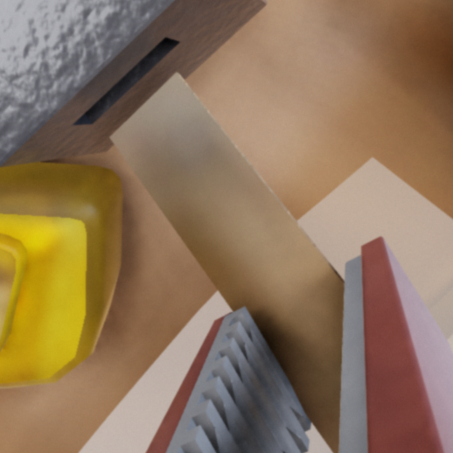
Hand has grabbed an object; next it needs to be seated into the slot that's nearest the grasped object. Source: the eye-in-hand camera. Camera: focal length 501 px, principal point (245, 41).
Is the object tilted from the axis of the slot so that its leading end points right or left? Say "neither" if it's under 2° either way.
neither
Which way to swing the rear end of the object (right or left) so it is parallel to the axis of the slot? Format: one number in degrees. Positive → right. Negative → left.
-1
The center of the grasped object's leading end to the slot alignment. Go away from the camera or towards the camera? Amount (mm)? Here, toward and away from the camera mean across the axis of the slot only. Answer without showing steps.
towards, 3.6 mm
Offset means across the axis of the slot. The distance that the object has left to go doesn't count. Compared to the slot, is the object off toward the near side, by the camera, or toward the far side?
Toward the far side, 3.6 mm.
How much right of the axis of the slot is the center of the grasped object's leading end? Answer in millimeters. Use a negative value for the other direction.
0.0
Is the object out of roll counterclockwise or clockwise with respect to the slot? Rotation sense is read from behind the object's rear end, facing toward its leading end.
counterclockwise
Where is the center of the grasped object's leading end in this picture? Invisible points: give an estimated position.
(143, 105)
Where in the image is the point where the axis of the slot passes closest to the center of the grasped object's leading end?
(139, 100)
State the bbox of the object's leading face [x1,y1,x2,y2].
[109, 72, 178, 137]
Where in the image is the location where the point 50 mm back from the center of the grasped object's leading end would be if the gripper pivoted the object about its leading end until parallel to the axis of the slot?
(323, 352)
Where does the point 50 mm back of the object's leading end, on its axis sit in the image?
(326, 348)
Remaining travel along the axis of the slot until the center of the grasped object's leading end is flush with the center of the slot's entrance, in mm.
4.1 mm
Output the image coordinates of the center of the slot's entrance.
(127, 82)
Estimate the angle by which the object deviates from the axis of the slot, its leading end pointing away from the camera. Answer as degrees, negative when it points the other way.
0
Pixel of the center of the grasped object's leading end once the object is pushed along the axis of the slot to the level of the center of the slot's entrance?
(131, 88)
